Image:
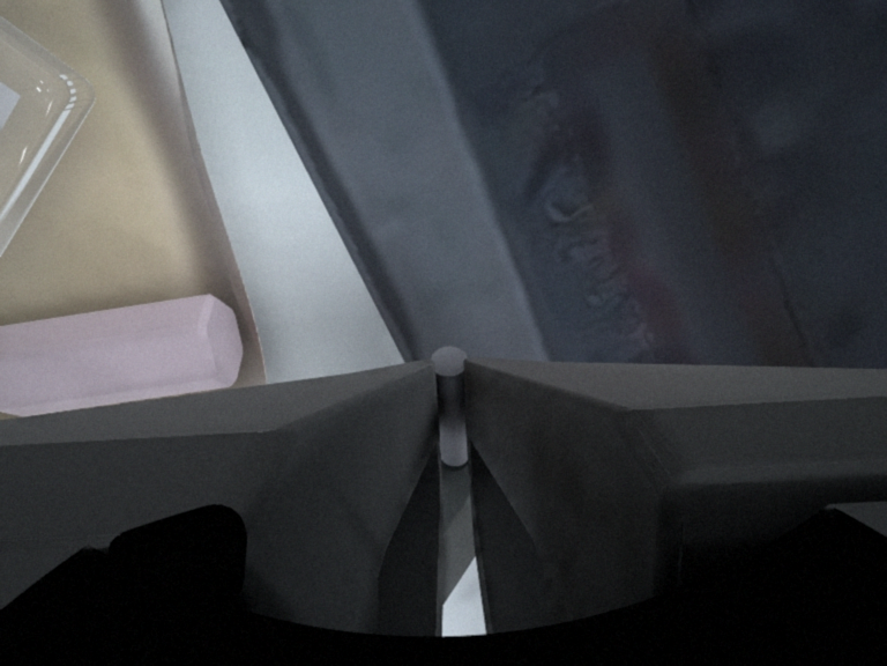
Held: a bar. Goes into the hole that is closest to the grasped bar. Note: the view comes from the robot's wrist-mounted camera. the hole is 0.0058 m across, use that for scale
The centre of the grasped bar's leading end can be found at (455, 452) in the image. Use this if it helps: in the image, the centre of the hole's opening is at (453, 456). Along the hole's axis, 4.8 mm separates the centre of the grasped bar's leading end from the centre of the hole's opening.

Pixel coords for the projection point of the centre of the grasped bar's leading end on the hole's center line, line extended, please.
(452, 443)

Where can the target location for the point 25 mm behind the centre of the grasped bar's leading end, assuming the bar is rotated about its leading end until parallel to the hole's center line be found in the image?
(447, 369)

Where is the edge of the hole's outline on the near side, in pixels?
(455, 471)

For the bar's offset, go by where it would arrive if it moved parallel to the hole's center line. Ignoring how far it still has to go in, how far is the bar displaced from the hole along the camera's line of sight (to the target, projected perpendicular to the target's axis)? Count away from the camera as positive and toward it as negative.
-1.7 mm

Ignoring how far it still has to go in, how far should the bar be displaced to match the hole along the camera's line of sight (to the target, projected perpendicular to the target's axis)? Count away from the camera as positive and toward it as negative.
+1.7 mm

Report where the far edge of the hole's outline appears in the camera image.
(452, 441)

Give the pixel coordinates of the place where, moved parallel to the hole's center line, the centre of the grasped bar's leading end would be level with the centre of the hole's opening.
(456, 465)
